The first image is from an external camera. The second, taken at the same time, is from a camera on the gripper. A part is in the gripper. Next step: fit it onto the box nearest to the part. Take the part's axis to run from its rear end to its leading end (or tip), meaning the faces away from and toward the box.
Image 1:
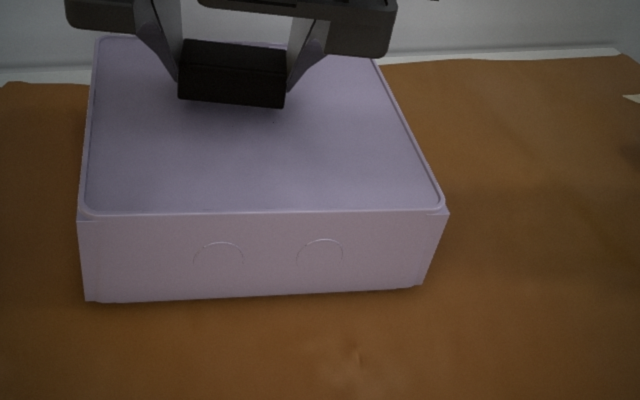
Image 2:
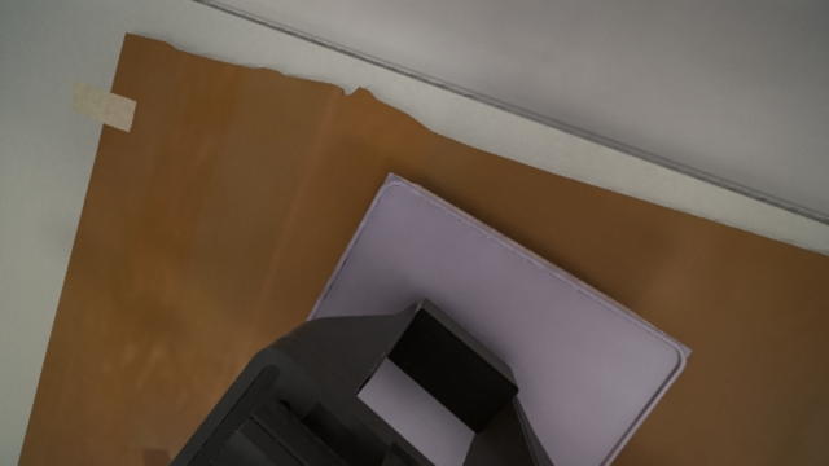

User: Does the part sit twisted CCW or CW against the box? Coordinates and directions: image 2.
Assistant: It sits twisted 8.4° CW.

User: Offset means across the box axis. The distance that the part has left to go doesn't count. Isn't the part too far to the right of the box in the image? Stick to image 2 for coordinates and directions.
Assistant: No

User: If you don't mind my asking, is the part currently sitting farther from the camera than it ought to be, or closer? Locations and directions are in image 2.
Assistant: closer

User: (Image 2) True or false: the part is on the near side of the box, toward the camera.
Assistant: True
